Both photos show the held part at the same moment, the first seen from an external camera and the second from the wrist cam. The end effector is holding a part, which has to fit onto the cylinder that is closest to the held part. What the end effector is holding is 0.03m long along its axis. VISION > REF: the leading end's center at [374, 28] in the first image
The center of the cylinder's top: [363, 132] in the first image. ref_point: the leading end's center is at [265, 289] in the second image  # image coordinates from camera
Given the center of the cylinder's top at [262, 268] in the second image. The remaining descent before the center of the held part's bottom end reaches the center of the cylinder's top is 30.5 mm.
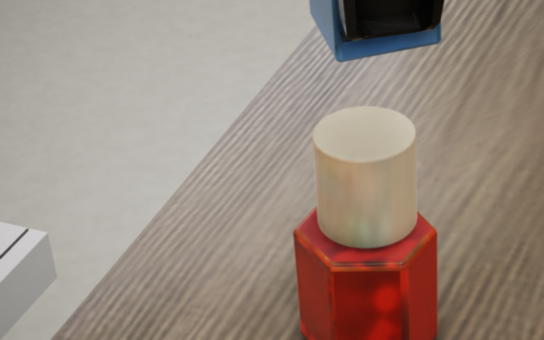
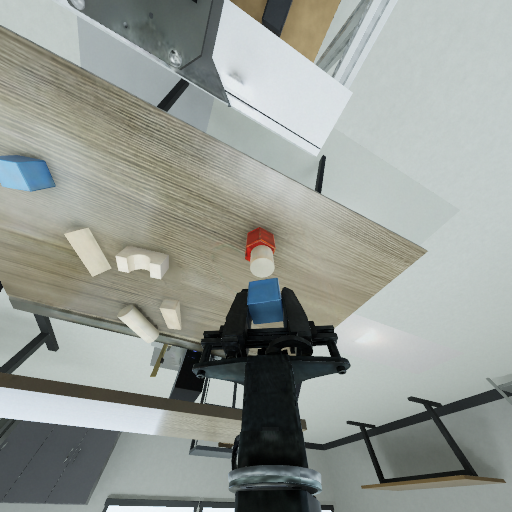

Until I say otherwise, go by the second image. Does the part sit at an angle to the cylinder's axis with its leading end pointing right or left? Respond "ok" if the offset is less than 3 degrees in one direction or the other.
ok
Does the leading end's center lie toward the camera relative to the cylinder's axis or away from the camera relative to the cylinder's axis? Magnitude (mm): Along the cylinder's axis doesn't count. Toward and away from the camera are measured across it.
away, 4.2 mm
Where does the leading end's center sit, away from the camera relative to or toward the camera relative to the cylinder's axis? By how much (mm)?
away, 4.2 mm
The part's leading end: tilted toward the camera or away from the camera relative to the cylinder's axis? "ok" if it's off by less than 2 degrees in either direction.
ok
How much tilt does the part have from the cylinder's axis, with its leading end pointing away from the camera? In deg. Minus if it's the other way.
1
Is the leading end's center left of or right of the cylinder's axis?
right
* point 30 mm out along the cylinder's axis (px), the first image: [359, 36]
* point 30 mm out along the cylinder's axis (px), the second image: [262, 286]
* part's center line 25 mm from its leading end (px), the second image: [266, 309]
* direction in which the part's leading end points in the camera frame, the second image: [0.02, -0.54, 0.84]
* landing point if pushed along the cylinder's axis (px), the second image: [264, 271]
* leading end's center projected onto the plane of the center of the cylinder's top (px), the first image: [377, 126]
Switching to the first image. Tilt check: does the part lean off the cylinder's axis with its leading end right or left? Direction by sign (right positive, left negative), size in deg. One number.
1
